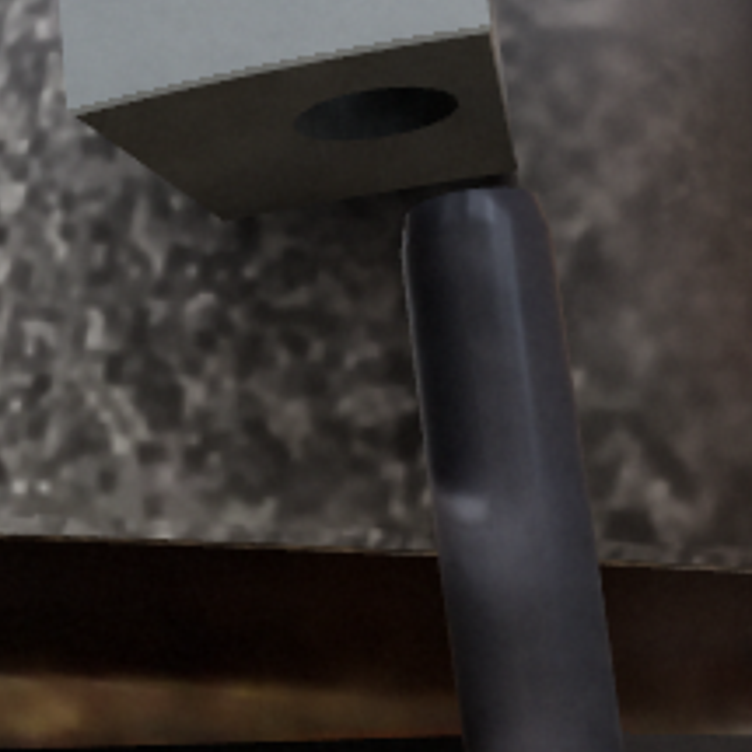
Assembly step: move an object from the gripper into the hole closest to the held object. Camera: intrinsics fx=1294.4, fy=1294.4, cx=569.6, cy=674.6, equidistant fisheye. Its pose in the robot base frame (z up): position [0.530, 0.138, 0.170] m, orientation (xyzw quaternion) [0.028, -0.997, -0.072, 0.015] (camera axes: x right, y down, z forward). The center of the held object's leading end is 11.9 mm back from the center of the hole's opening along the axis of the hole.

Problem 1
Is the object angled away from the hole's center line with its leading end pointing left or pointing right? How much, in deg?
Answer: 1° right

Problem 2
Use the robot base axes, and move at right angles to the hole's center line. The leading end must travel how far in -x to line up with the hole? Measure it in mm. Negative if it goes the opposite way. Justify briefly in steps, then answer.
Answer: Move right ≈ -8.8 mm, along [-0.98, -0.20, -0.05]
Move away from the camera ≈ 0.7 mm, along [0.05, 0.01, -1.00]
x: -8.8 × -0.98 + 0.7 × 0.05 = 8.7 mm
Answer: -8.7

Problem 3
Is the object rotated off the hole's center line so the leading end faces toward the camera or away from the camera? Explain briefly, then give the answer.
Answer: If it were straight, the object would be seen about 77° from end-on
It's seen about 74° from end-on
Its tail end leans 77 - 74 = 3° toward the camera, so its leading end points away from the camera
Answer: away

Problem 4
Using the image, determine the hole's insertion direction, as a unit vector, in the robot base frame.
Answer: [0.20, -0.98, 0.00]

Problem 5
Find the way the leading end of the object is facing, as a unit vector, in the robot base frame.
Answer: [0.19, -0.98, -0.06]

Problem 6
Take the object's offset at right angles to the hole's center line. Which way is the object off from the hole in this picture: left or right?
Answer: right

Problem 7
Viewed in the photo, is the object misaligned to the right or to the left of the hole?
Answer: Right

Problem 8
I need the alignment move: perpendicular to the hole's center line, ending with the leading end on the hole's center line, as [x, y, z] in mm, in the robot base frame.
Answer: [8.6, 1.7, -0.2]

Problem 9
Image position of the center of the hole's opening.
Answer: (375, 115)

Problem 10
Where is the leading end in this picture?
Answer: (472, 206)

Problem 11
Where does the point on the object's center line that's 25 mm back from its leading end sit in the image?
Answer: (502, 438)

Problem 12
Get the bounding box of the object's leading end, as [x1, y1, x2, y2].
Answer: [402, 184, 540, 226]

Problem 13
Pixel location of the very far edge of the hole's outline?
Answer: (381, 137)

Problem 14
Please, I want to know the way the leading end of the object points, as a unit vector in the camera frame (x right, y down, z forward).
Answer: [-0.13, -0.99, -0.08]

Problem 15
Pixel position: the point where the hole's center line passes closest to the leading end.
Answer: (389, 220)

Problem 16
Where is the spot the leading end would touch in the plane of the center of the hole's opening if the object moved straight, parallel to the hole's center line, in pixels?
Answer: (457, 101)
